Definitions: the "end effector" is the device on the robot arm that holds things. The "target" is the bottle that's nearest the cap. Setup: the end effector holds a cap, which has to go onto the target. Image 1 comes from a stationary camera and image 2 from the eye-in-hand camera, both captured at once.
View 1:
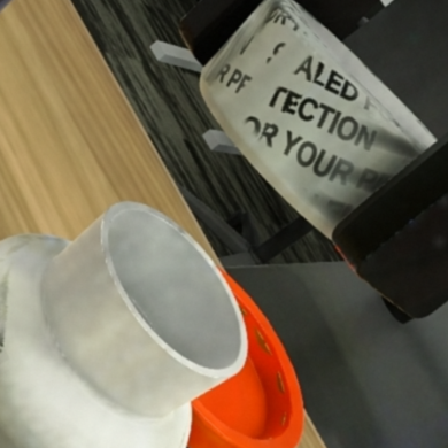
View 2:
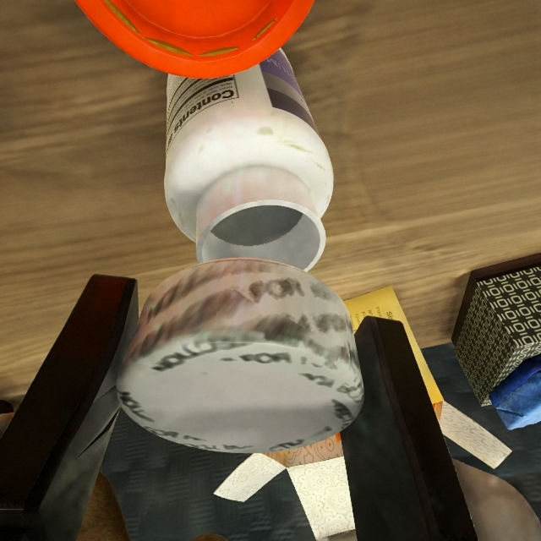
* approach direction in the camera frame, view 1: [-0.68, 0.56, 0.47]
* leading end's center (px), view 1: (289, 171)
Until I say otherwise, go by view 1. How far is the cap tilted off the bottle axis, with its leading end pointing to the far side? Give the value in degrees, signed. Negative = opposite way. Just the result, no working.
-9
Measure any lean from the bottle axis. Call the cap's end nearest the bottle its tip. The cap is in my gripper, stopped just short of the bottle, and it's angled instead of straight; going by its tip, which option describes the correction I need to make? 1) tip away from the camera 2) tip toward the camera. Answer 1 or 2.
1
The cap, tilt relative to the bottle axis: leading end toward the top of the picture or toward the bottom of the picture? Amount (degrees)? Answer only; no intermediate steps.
7° down
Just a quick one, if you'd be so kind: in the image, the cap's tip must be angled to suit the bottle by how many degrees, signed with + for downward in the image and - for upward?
-7°
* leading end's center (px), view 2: (248, 326)
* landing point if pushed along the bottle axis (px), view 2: (236, 241)
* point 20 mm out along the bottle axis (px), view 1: (278, 210)
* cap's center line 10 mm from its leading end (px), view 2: (245, 372)
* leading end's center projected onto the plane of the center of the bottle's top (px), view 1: (177, 256)
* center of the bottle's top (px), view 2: (262, 251)
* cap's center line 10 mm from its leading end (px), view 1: (339, 122)
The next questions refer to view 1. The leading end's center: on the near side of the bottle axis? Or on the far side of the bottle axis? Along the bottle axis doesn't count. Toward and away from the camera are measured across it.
far side
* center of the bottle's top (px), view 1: (177, 285)
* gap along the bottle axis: 22.6 mm
